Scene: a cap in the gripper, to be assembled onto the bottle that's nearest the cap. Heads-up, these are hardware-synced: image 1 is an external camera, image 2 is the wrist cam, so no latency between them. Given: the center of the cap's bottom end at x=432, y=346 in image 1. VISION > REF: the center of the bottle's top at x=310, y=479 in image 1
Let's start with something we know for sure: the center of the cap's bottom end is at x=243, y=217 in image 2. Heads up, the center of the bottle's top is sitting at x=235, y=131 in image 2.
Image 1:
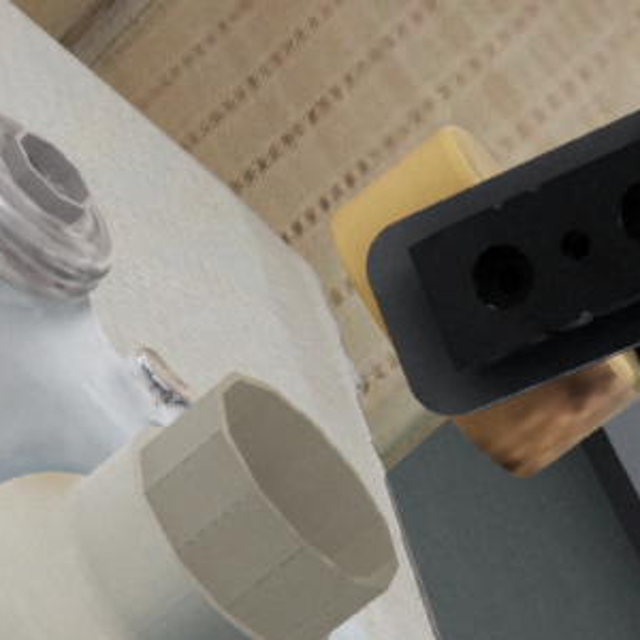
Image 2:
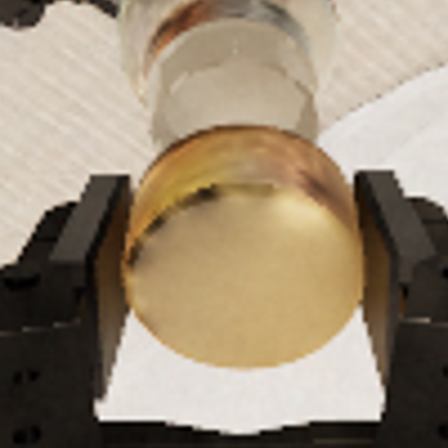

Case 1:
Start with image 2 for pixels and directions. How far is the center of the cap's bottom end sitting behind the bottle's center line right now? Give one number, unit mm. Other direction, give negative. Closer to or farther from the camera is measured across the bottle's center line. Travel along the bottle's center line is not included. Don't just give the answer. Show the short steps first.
Image 2: leading end at x=243, y=217, bottle at x=235, y=131
Image 1: leading end at x=432, y=346, bottle at x=310, y=479
Let g be the gap along the axis, d the offset away from image 2's camera, and s the offset to the right in image 2
s ≈ 0.0 mm
In image 2 it looks 15.7 mm out along the axis: 0.55 g + 0.83 d = 15.7
In image 1 it looks 22.1 mm out along the axis: 0.94 g + 0.03 d - 0.34 s = 22.1
Solving: g = 23.4 mm, d = 3.4 mm
Answer: +3.4
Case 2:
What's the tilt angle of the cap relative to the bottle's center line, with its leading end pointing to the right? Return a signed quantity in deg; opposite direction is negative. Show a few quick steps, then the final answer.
Leading end at x=243, y=217
10 mm back along its center line: x=243, y=253
If it were straight, that would be at x=247, y=254
The difference has a component of 3.5 px to the left
At about 5.81 px/mm, that's 3.5 / 5.81 = 0.6 mm
Its tail end leans asin(0.6 / 10) = 3° that way, so its leading end points to the right
Answer: +3
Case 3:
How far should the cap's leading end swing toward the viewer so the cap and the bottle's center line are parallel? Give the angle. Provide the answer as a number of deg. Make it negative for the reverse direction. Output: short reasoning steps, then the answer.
Leading end at x=243, y=217
10 mm back along its center line: x=243, y=253
If it were straight, that would be at x=247, y=254
The difference has a component of 1.5 px toward the viewer
At about 4.42 px/mm, that's 1.5 / 4.42 = 0.3 mm
Its tail end leans asin(0.3 / 10) = 2° that way, so its leading end points away from the viewer
Answer: +2
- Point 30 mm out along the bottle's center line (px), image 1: x=489, y=333
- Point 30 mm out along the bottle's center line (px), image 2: x=244, y=226
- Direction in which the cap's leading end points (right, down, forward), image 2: [0.02, -0.49, 0.87]
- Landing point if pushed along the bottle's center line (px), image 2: x=236, y=144
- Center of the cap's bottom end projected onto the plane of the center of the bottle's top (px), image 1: x=295, y=458
